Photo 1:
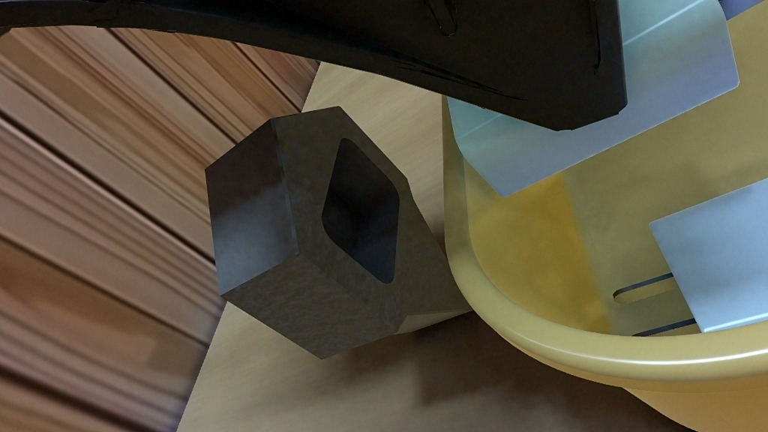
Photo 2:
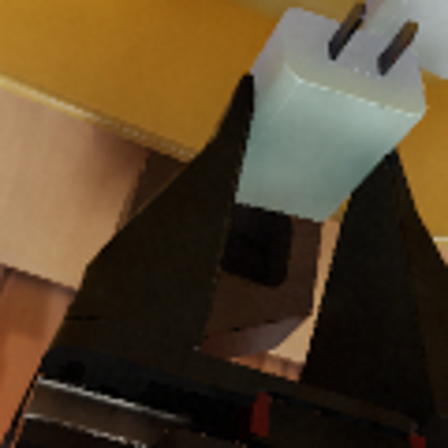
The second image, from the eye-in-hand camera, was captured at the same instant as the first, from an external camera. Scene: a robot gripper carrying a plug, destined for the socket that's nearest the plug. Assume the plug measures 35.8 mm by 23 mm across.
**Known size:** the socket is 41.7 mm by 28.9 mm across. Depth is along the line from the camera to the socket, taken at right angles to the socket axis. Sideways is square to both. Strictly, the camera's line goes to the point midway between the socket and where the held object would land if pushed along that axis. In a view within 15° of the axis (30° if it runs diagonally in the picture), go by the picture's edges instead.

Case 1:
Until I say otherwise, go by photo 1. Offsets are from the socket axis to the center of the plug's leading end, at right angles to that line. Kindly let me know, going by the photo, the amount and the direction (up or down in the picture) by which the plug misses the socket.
Up, 4.8 mm

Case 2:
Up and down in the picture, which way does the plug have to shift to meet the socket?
Down
